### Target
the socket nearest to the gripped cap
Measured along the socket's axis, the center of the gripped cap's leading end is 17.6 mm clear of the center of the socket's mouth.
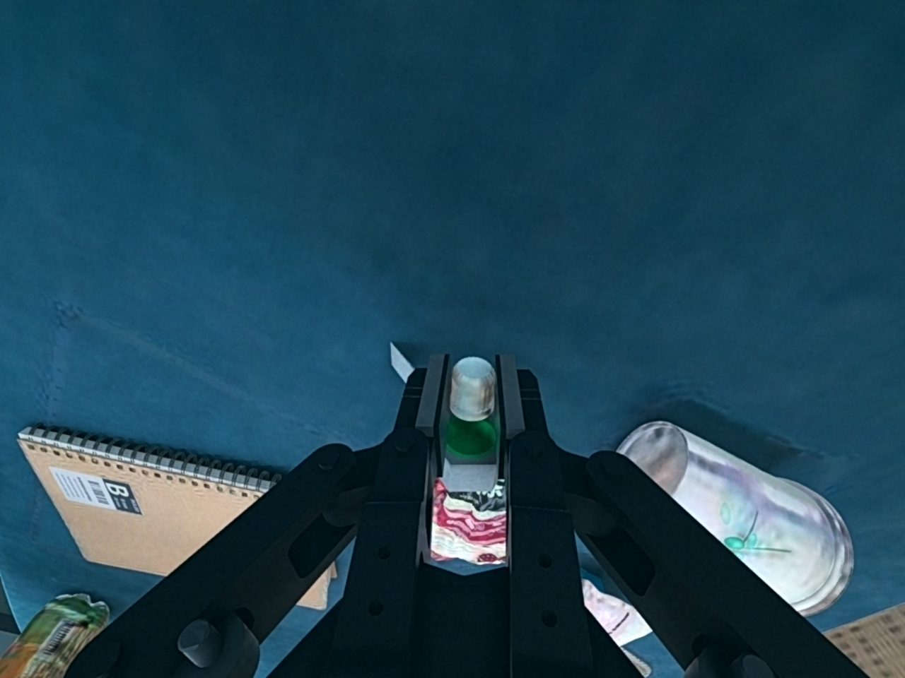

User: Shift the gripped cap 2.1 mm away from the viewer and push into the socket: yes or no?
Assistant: Yes. It's already straight, so go ahead.
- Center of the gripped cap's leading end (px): (471, 405)
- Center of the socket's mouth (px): (470, 435)
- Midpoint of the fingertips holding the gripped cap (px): (472, 386)
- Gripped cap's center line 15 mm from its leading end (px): (474, 373)
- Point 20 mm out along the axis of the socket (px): (474, 396)
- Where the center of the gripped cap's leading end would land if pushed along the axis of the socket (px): (468, 438)
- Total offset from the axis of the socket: 2.2 mm
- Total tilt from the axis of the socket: 2 degrees
